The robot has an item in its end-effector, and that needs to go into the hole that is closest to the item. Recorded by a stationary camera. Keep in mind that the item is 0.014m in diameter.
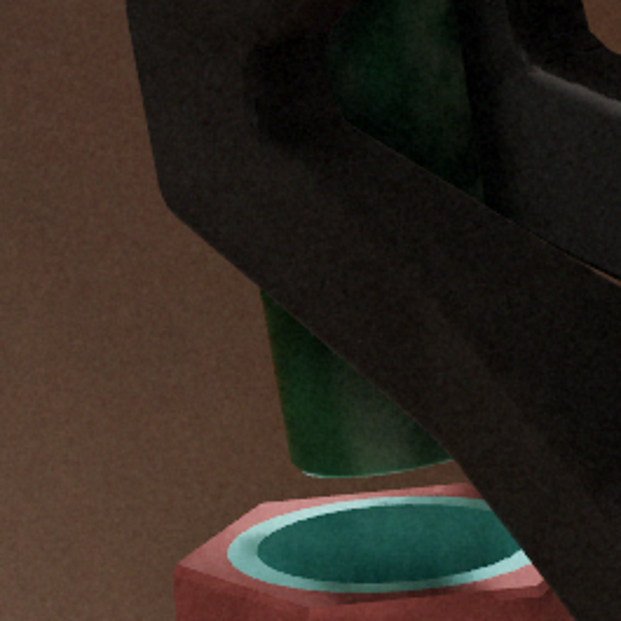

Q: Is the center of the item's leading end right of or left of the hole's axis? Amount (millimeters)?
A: Right, 1.1 mm

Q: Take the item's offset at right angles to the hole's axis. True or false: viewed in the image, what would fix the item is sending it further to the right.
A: False

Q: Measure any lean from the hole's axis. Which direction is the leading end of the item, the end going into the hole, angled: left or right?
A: right

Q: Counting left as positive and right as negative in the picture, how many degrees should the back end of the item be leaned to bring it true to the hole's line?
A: -7°

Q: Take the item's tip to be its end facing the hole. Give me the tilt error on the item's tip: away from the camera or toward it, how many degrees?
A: Toward the camera, 3°

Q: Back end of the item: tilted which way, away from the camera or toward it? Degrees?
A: Away from the camera, 3°

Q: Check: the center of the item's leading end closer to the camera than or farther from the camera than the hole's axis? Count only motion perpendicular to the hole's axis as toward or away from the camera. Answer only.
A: Farther

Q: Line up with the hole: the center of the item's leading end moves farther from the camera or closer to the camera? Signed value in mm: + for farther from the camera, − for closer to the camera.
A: -2.3

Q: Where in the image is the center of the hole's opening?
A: (392, 542)

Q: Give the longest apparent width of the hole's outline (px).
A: 272 px

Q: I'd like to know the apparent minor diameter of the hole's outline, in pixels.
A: 78 px

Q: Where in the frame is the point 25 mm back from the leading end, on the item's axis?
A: (336, 34)

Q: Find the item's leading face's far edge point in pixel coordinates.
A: (405, 426)

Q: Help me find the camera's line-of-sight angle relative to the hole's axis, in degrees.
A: 73°

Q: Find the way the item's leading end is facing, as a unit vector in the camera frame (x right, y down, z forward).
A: [0.20, 0.92, 0.33]

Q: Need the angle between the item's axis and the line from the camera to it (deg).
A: 78°

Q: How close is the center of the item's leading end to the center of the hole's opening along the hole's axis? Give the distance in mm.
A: 5.1 mm

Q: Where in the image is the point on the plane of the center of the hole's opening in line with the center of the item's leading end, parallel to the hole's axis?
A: (409, 530)

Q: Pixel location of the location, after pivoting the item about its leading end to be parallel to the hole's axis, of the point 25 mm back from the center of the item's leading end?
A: (388, 30)

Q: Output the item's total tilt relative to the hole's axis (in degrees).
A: 8°
